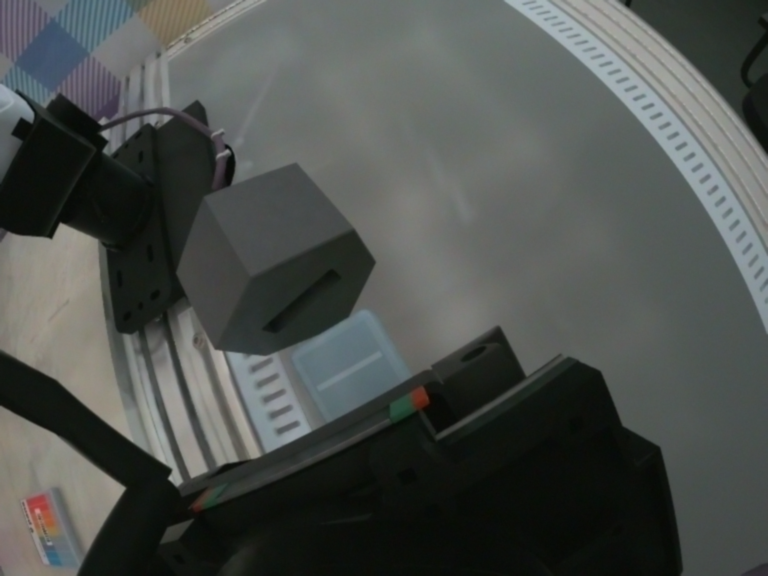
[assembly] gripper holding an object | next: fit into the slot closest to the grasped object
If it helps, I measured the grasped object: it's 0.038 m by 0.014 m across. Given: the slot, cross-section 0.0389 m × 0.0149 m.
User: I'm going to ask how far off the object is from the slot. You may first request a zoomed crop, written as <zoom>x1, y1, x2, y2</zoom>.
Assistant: <zoom>200, 190, 410, 400</zoom>
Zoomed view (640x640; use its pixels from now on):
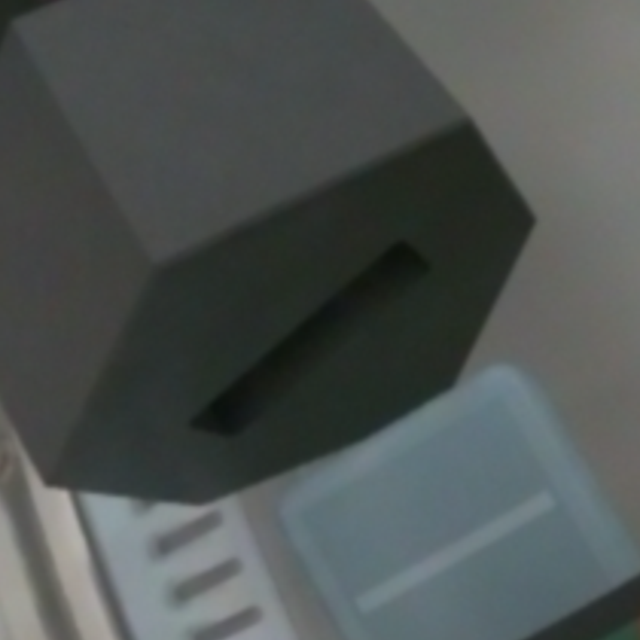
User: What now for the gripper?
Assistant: Tilt the object's tail end 8 deg right and 8 deg to the near side, pivoting on its leading end. Shift the object 2.4 mm left. Then push it straight in.
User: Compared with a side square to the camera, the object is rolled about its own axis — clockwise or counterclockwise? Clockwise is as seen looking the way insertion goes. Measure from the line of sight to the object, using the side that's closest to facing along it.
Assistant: Counterclockwise
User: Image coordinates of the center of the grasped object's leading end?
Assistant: [395, 429]
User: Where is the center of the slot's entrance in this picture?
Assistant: [311, 344]
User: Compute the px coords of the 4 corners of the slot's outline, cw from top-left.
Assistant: [183, 426], [401, 237], [434, 267], [233, 438]
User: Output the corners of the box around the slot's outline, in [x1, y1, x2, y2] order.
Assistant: [183, 237, 434, 438]
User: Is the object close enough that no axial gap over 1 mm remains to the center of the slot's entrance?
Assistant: No
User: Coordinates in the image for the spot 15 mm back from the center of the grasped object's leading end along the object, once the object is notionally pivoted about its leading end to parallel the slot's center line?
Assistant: [462, 519]
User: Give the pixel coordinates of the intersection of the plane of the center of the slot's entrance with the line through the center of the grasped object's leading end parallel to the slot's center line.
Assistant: [324, 333]
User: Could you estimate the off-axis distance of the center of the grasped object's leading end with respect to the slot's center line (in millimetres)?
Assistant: 2.4
